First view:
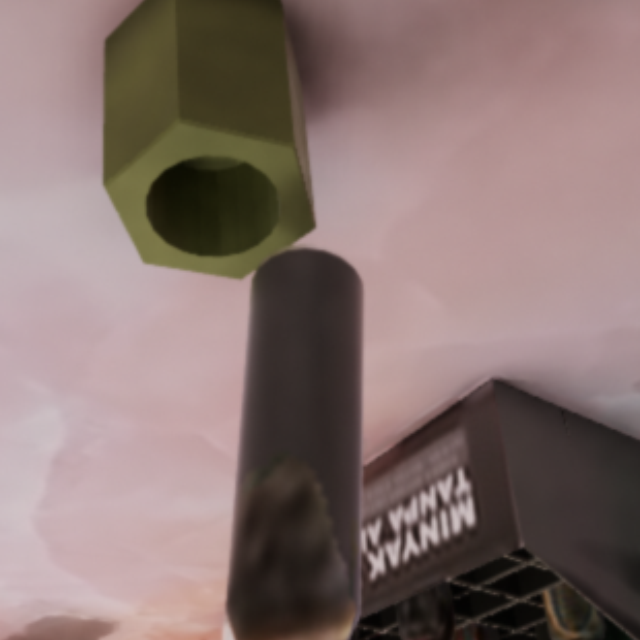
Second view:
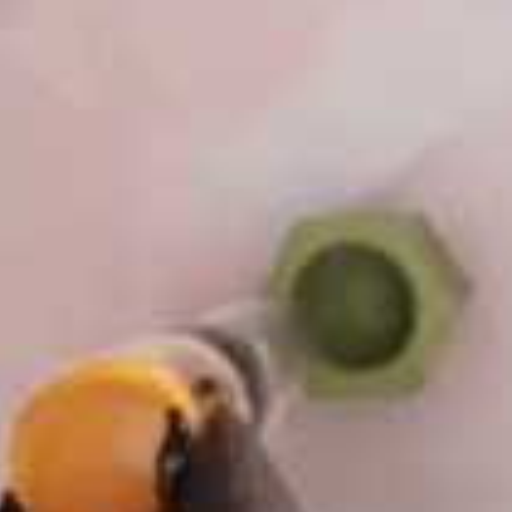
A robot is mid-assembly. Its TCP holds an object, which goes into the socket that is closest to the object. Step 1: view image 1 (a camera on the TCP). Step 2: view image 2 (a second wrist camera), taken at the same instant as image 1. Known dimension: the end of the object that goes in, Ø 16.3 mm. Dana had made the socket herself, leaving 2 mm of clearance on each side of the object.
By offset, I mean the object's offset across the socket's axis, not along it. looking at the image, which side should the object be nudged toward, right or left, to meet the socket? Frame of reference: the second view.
right
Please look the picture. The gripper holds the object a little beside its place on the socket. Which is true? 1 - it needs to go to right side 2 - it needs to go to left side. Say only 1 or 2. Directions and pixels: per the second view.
1
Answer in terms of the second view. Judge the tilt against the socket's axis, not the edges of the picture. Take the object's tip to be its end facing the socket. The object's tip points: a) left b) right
a
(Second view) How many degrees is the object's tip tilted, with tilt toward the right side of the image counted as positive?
-7°
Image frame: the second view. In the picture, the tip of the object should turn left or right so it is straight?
right
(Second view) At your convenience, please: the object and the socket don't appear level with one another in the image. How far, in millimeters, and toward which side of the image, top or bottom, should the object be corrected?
Toward the top, 6.1 mm
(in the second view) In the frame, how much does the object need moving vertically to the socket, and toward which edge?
6.1 mm, toward the top edge
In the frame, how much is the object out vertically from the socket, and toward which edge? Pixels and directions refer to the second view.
6.1 mm, toward the bottom edge
